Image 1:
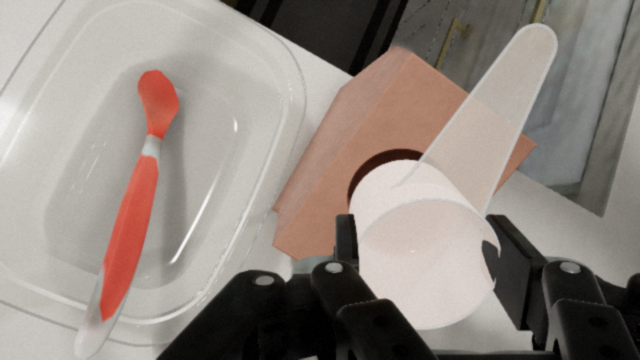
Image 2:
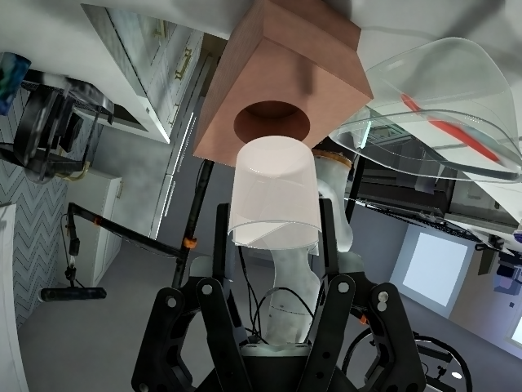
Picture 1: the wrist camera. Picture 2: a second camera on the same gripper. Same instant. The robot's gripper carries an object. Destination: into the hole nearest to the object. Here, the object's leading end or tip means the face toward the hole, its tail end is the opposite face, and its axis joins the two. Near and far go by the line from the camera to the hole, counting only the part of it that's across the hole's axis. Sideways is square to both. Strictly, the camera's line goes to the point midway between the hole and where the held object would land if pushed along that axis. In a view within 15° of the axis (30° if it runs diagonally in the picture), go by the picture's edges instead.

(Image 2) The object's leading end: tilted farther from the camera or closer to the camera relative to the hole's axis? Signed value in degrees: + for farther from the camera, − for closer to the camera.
0
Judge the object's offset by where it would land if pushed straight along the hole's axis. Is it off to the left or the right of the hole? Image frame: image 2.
right
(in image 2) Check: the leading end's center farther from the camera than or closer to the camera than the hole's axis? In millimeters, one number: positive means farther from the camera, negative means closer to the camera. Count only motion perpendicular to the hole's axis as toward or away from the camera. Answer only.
3
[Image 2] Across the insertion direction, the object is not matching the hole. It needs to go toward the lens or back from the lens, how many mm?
Toward the lens, 3 mm.
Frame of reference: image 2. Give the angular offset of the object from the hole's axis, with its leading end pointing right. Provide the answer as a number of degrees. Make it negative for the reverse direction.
0
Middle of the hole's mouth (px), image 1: (398, 198)
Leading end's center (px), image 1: (401, 208)
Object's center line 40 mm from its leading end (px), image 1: (421, 255)
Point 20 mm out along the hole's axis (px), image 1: (406, 215)
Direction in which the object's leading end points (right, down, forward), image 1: [0.00, -0.34, 0.94]
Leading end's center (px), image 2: (275, 157)
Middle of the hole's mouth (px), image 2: (271, 128)
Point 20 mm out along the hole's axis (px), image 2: (271, 155)
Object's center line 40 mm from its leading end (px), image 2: (275, 222)
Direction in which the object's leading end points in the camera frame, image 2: [0.02, -0.90, 0.43]
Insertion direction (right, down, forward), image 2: [0.02, -0.90, 0.43]
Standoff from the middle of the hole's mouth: 19 mm
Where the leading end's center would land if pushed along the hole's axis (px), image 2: (275, 131)
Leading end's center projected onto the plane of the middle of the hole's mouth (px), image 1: (394, 191)
